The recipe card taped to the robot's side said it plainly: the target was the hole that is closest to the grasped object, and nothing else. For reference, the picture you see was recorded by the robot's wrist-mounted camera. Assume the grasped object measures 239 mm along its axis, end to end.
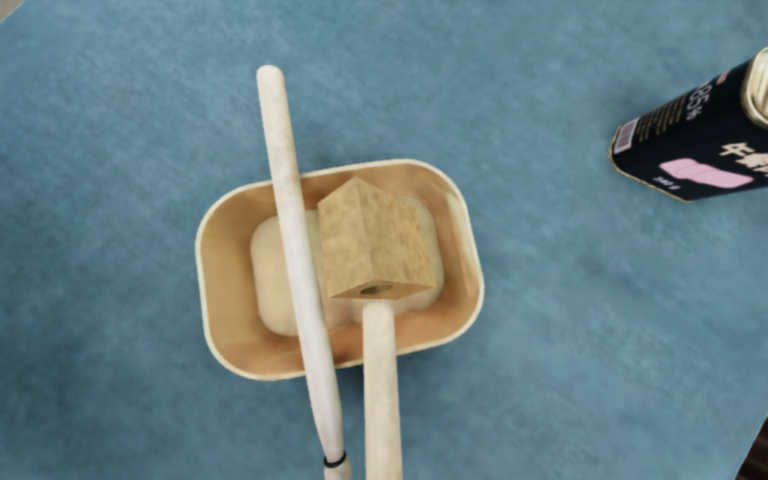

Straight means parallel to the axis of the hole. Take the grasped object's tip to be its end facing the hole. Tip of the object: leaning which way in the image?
Right
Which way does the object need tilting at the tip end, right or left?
Left
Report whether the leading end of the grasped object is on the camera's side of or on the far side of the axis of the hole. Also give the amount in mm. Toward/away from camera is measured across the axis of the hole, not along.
Hard to tell from this view: probably between 7 mm to the camera's side and 3 mm to the far side. I'd look again from closer, or from another side.
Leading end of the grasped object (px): [377, 302]
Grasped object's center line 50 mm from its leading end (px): [381, 418]
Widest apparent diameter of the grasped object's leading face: 27 px
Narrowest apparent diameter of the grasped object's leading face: 5 px
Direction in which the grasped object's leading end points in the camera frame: [-0.04, -0.92, 0.39]
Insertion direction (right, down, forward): [-0.19, -0.90, 0.39]
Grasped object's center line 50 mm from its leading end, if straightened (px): [398, 416]
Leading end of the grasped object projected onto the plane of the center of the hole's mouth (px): [375, 289]
